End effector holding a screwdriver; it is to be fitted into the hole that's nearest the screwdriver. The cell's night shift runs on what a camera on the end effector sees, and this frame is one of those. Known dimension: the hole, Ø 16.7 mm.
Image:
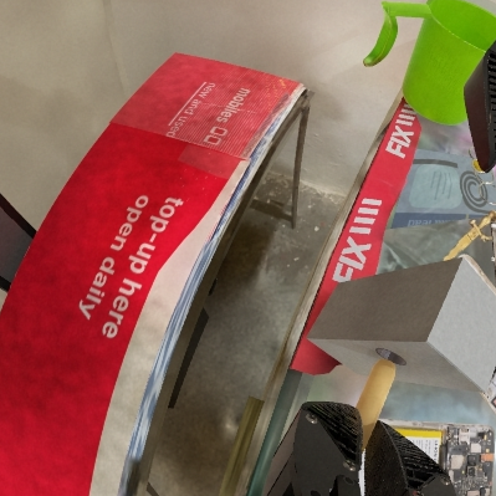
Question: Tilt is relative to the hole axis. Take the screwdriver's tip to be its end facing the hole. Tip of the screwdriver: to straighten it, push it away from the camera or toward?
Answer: Toward
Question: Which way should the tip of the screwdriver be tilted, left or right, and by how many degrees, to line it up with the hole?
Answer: Right, 3 degrees
